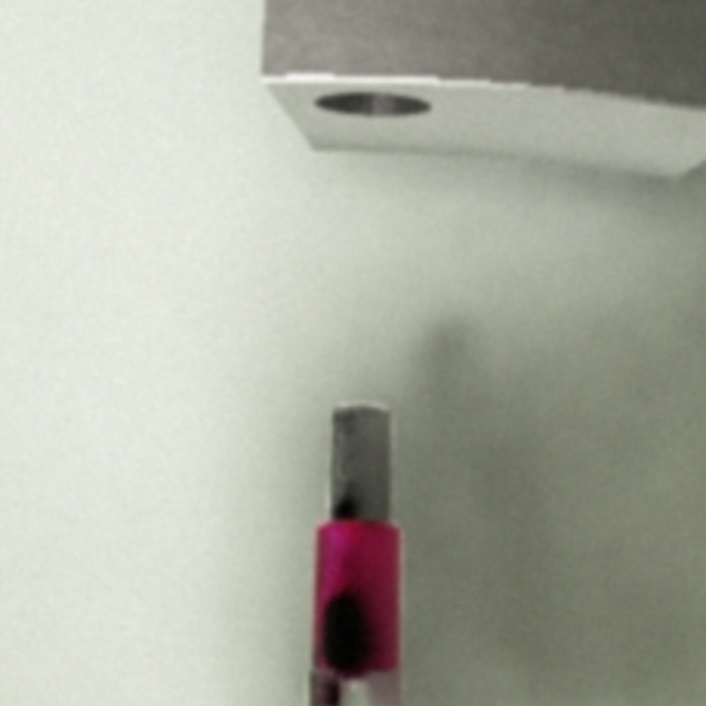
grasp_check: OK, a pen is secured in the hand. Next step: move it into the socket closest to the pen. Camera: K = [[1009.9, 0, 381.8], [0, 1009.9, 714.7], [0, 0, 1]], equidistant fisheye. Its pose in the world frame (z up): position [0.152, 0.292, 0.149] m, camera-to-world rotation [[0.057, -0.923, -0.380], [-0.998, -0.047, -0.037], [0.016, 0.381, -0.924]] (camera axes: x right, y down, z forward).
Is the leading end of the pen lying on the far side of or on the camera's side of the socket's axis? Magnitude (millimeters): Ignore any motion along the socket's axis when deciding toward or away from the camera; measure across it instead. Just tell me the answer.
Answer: 2 mm to the camera's side
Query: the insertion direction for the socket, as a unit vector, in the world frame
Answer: [1.00, 0.01, 0.00]
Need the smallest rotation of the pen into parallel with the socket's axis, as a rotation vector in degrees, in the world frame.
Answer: [0, -18, -1]
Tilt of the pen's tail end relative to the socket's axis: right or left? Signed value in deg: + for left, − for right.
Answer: -1
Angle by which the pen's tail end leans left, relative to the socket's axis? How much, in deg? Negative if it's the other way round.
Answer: -1
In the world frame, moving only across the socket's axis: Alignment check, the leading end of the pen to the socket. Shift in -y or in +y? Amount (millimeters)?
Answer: 0 mm
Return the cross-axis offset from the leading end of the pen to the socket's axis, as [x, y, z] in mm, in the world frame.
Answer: [0.0, 0.3, -2.3]
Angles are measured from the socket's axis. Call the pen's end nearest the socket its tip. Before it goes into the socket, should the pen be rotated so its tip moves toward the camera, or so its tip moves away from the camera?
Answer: It should be rotated so its tip moves toward the camera.
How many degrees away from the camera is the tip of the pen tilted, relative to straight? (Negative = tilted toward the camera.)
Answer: 18°
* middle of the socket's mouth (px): (373,104)
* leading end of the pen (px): (362,408)
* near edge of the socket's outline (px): (373,92)
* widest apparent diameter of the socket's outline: 118 px
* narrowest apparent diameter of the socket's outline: 24 px
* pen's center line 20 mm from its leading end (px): (357,588)
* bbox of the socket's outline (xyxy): [313, 92, 432, 116]
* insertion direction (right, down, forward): [0.04, -0.92, -0.38]
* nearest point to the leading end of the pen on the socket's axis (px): (359,407)
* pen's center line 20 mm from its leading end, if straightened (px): (355,582)
